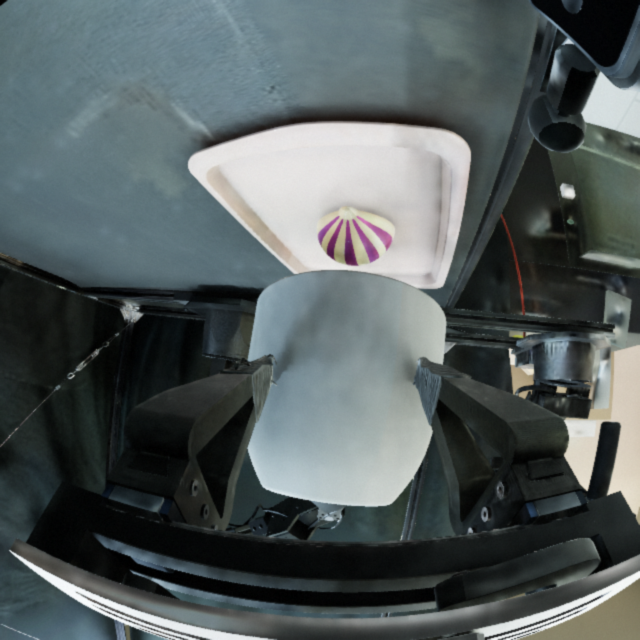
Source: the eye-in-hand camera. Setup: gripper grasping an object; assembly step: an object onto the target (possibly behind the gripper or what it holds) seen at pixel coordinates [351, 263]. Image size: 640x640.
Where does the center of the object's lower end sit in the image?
[350, 322]
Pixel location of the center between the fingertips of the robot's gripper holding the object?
[345, 365]
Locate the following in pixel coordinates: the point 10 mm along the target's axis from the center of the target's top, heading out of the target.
[350, 276]
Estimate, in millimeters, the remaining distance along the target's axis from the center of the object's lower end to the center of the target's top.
41 mm
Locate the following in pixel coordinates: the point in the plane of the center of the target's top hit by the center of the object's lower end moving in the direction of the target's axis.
[357, 263]
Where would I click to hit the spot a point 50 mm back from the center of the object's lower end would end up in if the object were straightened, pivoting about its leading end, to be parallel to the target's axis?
[341, 397]
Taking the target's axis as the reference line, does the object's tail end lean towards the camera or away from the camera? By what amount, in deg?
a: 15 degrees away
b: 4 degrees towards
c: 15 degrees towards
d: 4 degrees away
c
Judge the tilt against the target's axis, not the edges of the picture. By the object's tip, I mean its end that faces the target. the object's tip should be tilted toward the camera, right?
yes
